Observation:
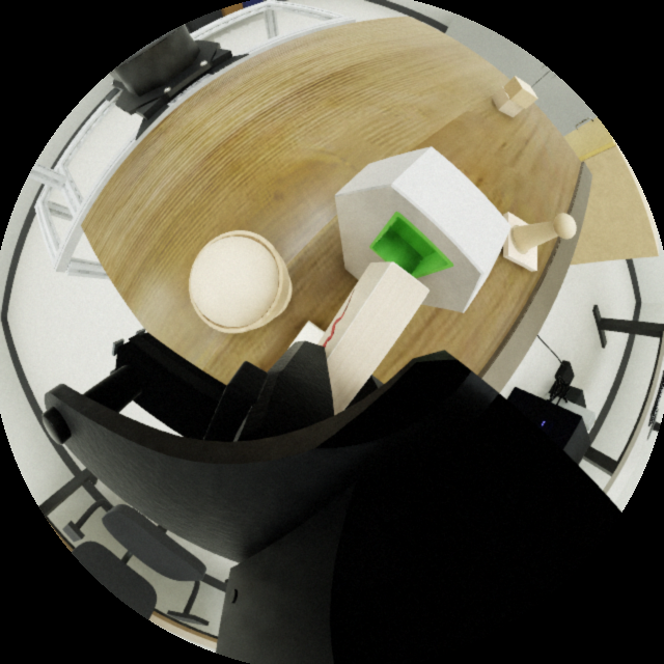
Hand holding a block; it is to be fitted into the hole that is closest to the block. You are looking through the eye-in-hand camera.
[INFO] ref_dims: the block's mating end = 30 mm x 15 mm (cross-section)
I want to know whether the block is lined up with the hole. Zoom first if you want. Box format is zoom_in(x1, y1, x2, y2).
zoom_in(210, 190, 490, 470)
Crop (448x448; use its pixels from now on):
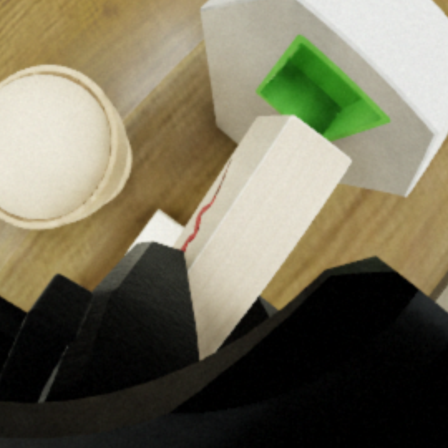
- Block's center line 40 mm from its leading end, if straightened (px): (181, 274)
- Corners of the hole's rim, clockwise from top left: (301, 41), (382, 119), (315, 142), (259, 92)
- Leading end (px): (299, 133)
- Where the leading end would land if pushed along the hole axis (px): (314, 115)
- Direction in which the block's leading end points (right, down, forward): [0.54, -0.82, -0.21]

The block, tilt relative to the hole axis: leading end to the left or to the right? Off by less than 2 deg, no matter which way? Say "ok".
Left
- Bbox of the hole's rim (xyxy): [259, 41, 382, 142]
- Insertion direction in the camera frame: [0.64, -0.76, -0.04]

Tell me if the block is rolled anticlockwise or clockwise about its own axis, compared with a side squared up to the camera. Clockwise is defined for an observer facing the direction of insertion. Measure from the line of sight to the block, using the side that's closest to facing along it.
Clockwise

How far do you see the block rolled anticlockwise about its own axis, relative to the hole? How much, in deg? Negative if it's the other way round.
-7

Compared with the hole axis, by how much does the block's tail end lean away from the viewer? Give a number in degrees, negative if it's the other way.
10

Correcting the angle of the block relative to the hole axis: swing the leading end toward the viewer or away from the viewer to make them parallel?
Away
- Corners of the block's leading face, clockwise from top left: (257, 115), (292, 113), (354, 160), (303, 147)

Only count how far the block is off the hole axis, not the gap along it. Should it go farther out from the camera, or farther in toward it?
Farther in toward the camera, 5 mm.
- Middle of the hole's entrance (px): (310, 102)
